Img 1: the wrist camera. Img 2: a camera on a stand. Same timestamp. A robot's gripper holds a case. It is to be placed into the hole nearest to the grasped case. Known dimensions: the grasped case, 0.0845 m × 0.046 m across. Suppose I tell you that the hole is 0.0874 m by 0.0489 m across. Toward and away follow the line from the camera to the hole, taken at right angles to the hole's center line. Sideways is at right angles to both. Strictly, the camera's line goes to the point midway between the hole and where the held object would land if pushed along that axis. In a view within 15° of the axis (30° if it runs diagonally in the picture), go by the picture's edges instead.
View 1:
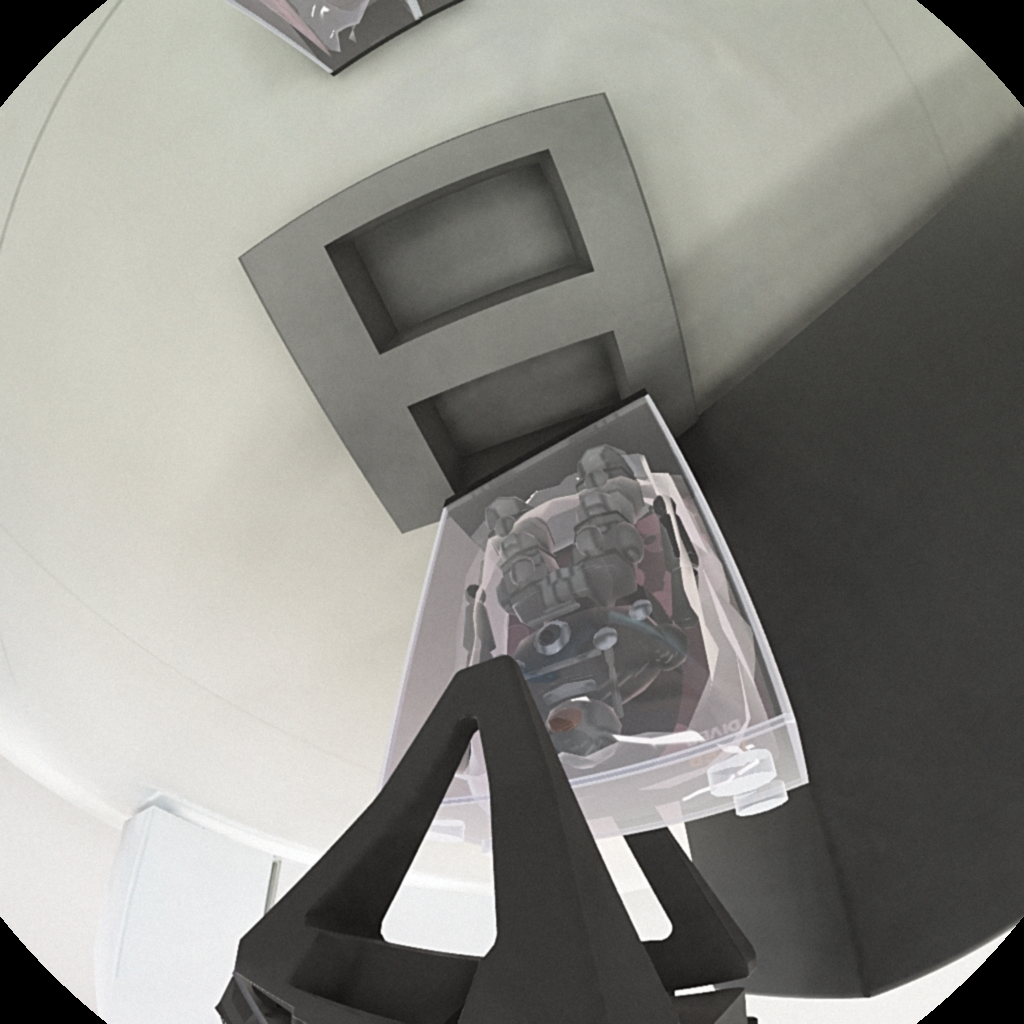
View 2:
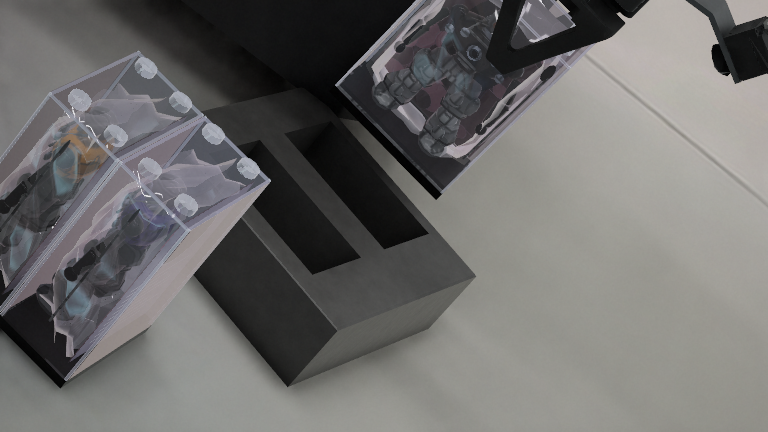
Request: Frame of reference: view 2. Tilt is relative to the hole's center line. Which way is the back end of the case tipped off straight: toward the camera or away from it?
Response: The back end is tipped toward the camera.
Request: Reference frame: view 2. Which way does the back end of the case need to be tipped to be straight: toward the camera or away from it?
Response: The back end needs to be tipped away from the camera.
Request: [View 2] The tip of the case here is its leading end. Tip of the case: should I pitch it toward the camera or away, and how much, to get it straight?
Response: Toward, 2°
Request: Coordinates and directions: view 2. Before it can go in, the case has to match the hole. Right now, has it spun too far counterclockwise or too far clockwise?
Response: counterclockwise
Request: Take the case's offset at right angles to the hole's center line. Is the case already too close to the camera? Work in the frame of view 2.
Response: No
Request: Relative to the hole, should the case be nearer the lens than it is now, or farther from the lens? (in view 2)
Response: Nearer
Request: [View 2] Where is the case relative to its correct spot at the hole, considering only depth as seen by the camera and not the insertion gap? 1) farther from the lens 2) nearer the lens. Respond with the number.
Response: 1
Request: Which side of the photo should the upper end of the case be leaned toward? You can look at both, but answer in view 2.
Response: The left.
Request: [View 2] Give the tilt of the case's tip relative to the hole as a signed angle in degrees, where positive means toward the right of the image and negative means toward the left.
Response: -4°
